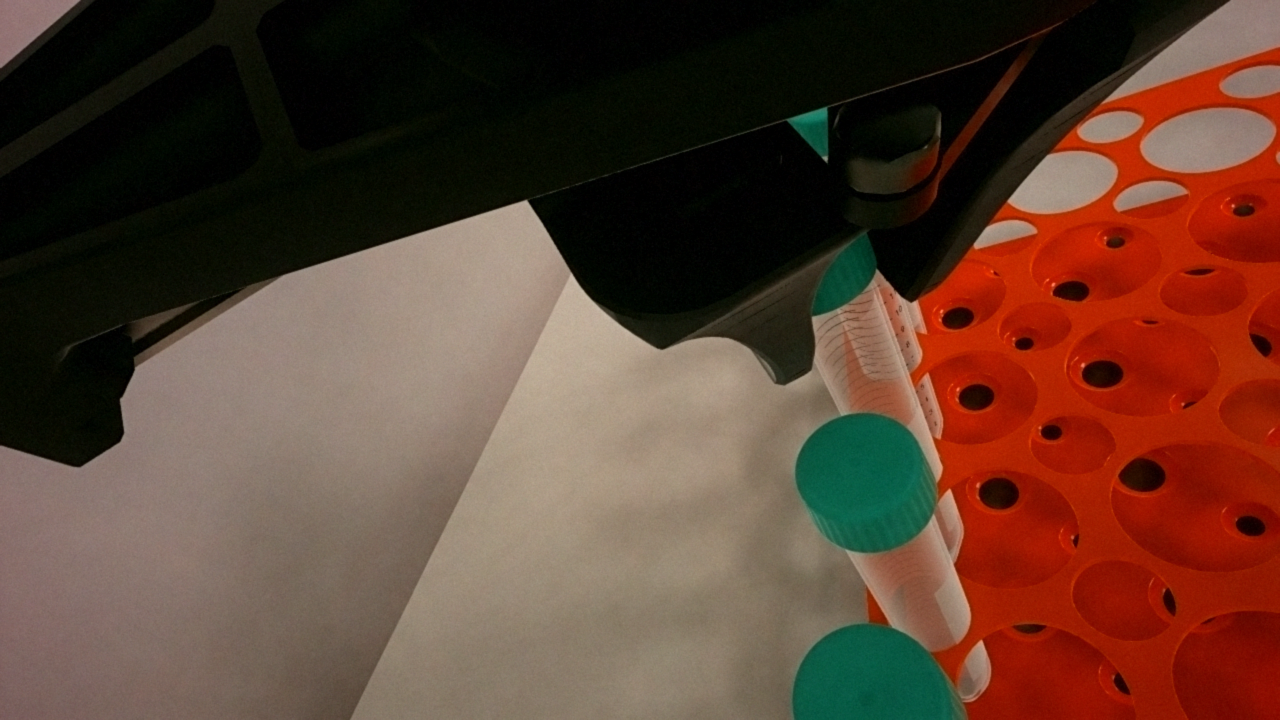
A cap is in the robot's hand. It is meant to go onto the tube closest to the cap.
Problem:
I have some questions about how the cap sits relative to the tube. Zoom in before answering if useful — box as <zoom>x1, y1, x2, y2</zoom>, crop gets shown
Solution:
<zoom>710, 210, 910, 410</zoom>
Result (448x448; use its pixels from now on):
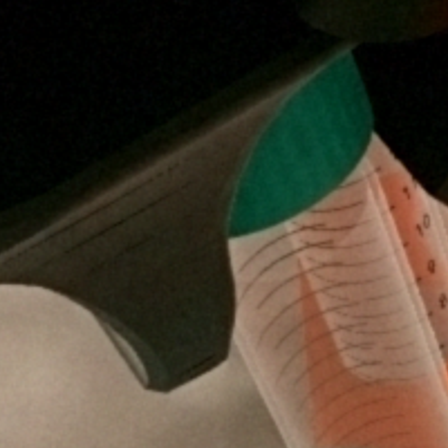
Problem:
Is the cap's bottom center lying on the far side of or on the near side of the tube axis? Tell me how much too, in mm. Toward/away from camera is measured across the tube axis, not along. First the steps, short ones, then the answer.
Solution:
Bottom at [238, 152], tube at [278, 207]
Gap along the axis ≈ 11.6 mm
Pushed straight on, it lands at [279, 246]
Its miss has a component of 36.8 px to the near side
Scale that way ≈ 8.11 px/mm
Offset = 36.8 / 8.11 = 4.5 mm
So: 4.5 mm to the near side
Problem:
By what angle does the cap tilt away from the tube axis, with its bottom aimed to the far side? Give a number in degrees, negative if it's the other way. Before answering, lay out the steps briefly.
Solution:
Bottom at [238, 152]
10 mm back along its center line: [202, 53]
If it were straight, that would be at [199, 61]
The difference has a component of 6.5 px to the far side
At about 8.01 px/mm, that's 6.5 / 8.01 = 0.8 mm
Its upper end leans asin(0.8 / 10) = 5° that way, so its bottom points to the near side
So: -5
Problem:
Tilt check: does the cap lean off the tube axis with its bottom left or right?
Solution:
left
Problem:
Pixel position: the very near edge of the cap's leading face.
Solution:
[271, 229]
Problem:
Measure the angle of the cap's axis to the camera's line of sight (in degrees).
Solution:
54
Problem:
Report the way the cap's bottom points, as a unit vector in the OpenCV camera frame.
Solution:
[0.42, 0.69, 0.59]
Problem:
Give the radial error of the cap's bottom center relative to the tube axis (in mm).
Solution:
4.7
